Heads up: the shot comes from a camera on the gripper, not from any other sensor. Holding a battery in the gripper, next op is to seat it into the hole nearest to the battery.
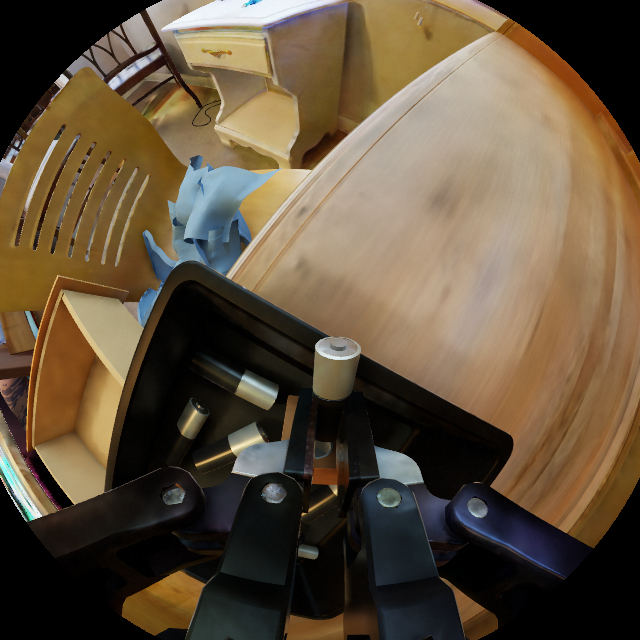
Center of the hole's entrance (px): [313, 445]
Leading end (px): [325, 432]
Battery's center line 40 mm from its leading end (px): [337, 354]
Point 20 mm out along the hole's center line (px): [316, 418]
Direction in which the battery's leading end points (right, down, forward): [-0.06, 0.84, 0.55]
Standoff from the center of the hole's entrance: 8 mm
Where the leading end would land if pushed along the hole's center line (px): [323, 443]
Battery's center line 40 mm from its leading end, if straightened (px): [339, 353]
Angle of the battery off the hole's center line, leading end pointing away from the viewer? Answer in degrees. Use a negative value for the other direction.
1
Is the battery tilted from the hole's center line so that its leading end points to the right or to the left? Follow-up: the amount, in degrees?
Right, 1°
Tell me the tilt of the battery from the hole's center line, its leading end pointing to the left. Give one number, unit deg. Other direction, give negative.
-1
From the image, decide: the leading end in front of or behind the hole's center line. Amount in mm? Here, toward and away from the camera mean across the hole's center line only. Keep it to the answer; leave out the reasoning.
Behind, 2 mm
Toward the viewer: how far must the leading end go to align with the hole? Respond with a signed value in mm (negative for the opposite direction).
2
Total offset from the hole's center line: 5 mm
